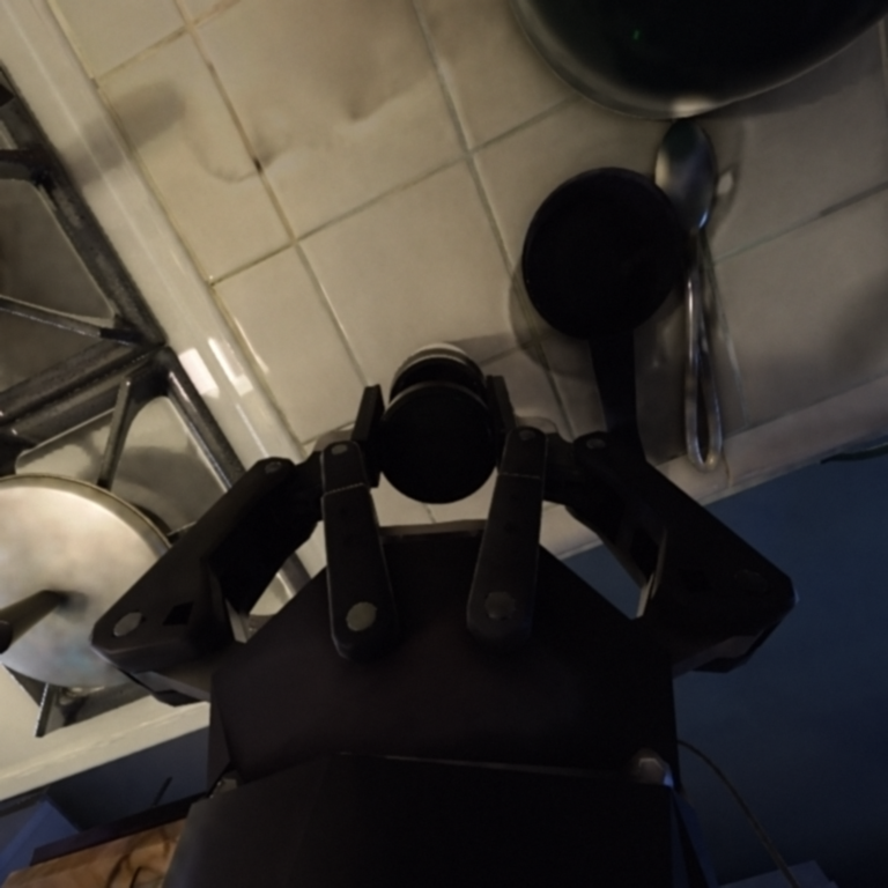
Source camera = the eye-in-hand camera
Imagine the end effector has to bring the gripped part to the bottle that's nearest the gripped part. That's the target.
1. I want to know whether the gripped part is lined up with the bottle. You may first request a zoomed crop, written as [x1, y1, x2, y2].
[310, 290, 560, 540]
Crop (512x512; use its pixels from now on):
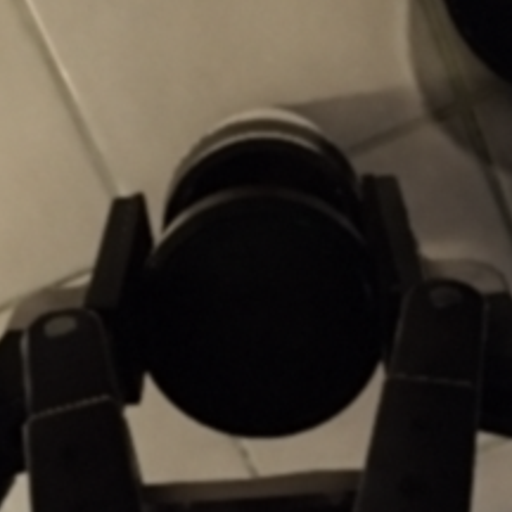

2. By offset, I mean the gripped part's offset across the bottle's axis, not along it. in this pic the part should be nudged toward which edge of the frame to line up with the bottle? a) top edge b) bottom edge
a
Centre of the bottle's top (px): (264, 241)
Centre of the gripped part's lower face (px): (262, 302)
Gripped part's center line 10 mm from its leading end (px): (261, 318)
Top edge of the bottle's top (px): (263, 135)
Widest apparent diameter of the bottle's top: 206 px
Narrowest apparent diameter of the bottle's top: 201 px
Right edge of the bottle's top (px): (367, 241)
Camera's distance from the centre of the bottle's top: 15.8 cm

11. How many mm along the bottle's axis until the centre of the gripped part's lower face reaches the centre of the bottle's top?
Can't tell exactly when looking along the axis: roughly 0 to 13 mm. A side view would settle it.
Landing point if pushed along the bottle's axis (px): (262, 293)
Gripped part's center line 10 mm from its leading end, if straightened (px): (261, 316)
